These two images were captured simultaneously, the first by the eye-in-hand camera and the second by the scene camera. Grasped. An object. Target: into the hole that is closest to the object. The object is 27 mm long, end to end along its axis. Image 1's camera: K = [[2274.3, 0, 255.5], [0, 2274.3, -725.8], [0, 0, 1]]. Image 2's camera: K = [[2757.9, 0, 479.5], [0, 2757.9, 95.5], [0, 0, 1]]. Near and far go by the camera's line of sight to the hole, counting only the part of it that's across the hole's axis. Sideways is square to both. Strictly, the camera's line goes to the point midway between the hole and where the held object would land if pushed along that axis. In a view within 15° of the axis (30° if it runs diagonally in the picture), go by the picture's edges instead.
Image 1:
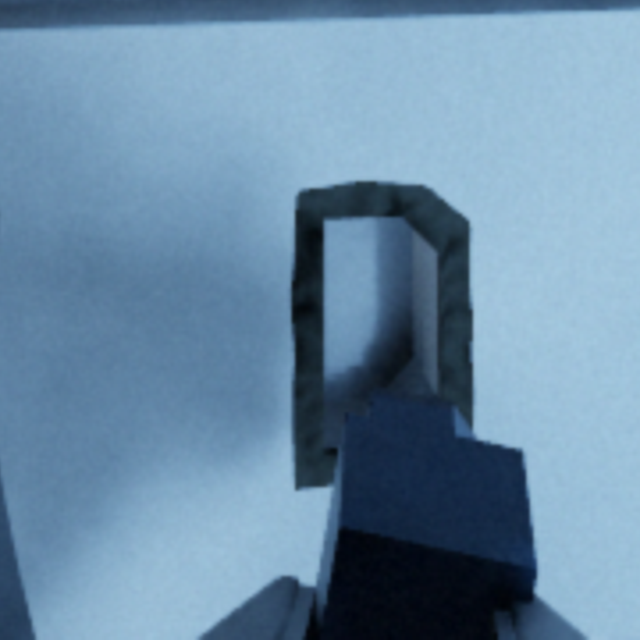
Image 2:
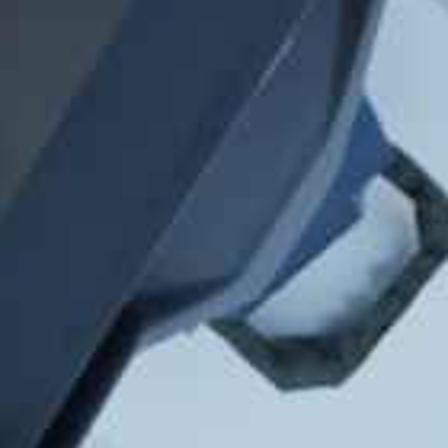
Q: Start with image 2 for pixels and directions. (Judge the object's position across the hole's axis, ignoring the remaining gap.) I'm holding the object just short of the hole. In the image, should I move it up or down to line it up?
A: up
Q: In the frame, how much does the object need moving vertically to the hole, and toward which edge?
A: 1.7 mm, toward the top edge
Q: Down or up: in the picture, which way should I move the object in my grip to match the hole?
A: up
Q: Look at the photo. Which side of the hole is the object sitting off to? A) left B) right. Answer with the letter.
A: A
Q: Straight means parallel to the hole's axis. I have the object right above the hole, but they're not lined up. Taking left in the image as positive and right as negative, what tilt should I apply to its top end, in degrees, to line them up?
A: -11°
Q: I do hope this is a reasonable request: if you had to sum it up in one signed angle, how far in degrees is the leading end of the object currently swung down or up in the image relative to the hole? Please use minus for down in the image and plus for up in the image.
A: -6°
